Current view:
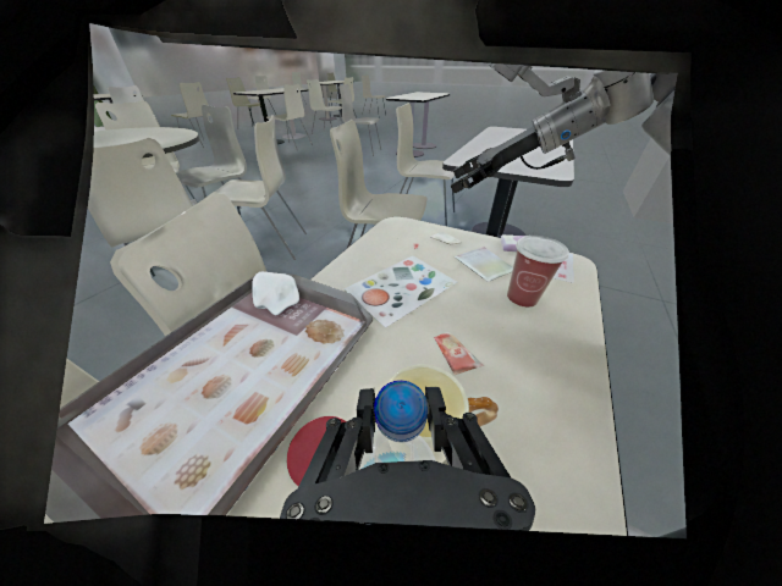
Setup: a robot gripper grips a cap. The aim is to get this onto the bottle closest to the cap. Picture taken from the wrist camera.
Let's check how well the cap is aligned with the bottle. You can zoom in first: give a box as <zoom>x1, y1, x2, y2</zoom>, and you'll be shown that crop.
<zoom>330, 370, 460, 500</zoom>
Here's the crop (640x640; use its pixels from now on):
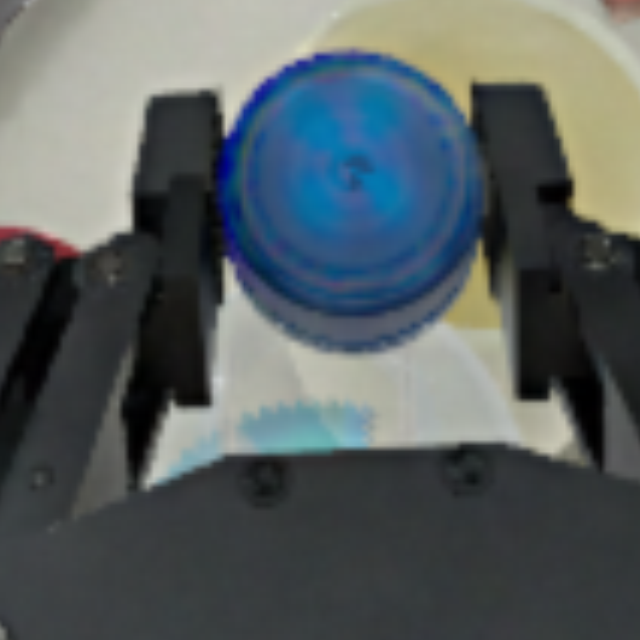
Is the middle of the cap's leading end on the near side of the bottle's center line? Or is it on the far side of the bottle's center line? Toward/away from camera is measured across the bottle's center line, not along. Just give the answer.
far side
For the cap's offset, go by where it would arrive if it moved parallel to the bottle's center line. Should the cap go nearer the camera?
Yes
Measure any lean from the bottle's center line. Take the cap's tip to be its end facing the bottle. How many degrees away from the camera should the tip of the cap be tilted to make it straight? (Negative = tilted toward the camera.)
-8.6°
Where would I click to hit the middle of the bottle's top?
[319, 383]
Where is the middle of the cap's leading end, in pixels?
[350, 219]
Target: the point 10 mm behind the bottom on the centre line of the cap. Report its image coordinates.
[351, 191]
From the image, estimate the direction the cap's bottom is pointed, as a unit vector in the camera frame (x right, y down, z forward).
[0.02, 0.67, 0.75]
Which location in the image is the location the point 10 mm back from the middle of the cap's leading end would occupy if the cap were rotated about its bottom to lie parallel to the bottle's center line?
[353, 179]
